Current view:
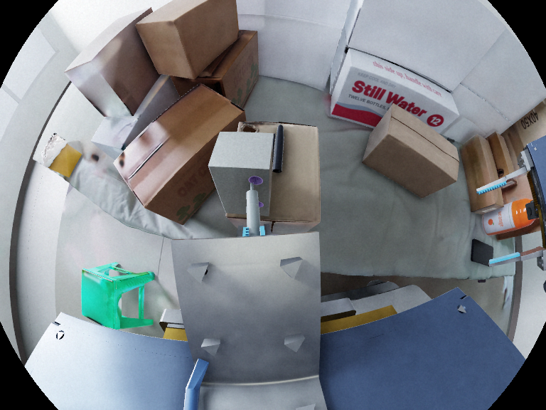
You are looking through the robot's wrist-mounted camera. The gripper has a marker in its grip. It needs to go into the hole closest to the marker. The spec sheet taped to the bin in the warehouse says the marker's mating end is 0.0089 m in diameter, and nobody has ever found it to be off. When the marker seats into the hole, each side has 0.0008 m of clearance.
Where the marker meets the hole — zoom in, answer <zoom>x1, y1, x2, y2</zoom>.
<zoom>210, 140, 310, 240</zoom>
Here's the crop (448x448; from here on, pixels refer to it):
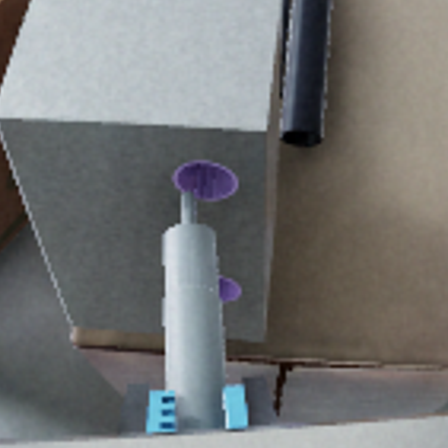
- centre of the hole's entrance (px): (205, 181)
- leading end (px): (187, 192)
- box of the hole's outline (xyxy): [176, 163, 234, 198]
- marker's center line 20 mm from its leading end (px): (192, 290)
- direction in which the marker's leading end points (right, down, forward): [-0.09, -0.88, 0.47]
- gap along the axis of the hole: 3 mm
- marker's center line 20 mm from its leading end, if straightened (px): (173, 289)
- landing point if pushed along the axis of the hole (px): (190, 176)
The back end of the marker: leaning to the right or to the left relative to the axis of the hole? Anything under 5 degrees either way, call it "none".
right
